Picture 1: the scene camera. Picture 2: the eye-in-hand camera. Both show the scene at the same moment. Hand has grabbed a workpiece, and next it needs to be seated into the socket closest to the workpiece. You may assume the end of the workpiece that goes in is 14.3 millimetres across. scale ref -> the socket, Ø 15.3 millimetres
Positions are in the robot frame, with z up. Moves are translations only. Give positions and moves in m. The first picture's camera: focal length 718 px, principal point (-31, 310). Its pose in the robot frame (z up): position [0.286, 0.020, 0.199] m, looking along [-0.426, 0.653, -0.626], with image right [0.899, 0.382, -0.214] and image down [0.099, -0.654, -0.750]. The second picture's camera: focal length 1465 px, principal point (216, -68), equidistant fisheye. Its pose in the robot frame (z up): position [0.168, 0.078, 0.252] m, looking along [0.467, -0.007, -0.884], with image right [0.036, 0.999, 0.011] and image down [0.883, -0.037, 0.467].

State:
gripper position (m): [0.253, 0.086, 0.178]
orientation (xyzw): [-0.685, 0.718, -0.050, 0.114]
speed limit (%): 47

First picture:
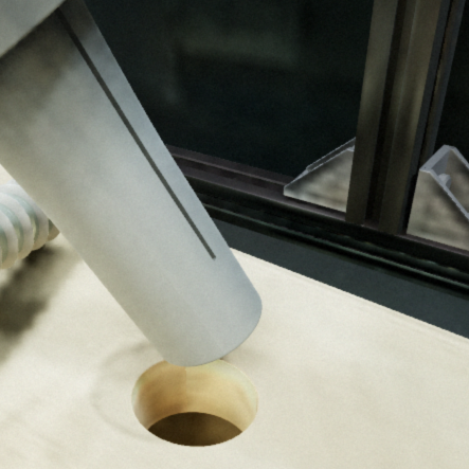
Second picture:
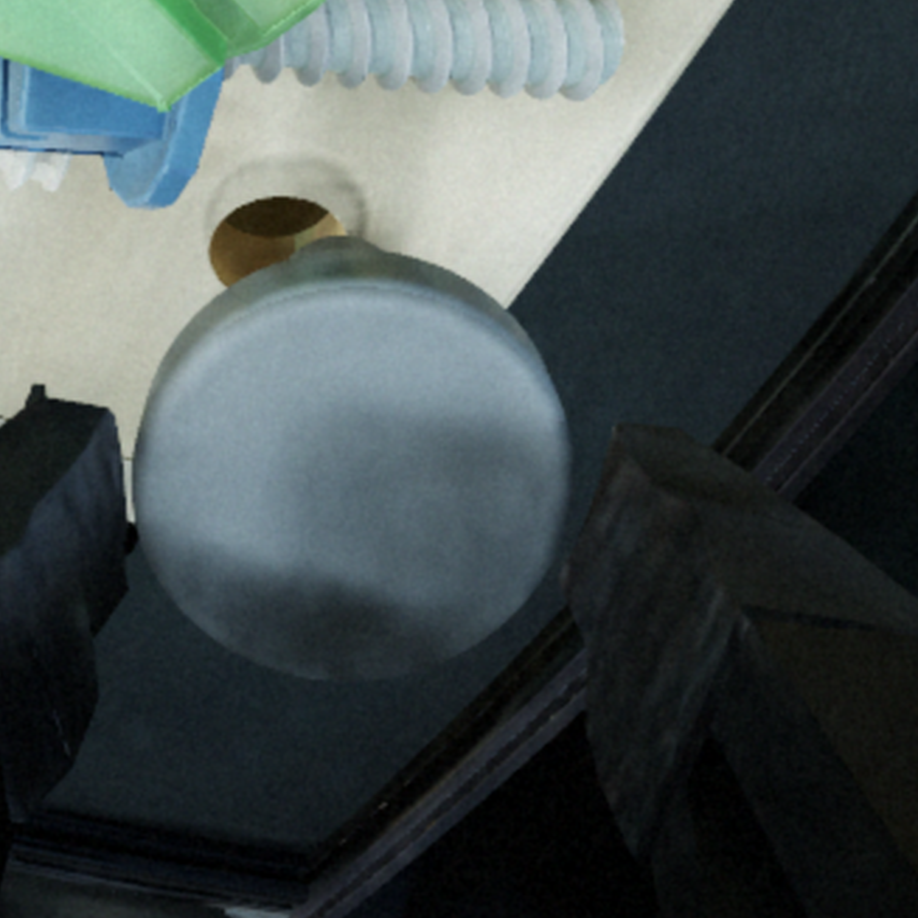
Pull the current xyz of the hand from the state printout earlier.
[0.253, 0.086, 0.178]

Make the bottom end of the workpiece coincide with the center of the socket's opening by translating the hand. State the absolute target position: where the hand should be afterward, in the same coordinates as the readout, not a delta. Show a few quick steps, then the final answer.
Now at [0.253, 0.086, 0.178]
Move by [-0.001, -0.006, -0.007]
x: 0.253 - 0.001 = 0.252
y: 0.086 - 0.006 = 0.080
z: 0.178 - 0.007 = 0.171
Final answer: [0.252, 0.080, 0.171]
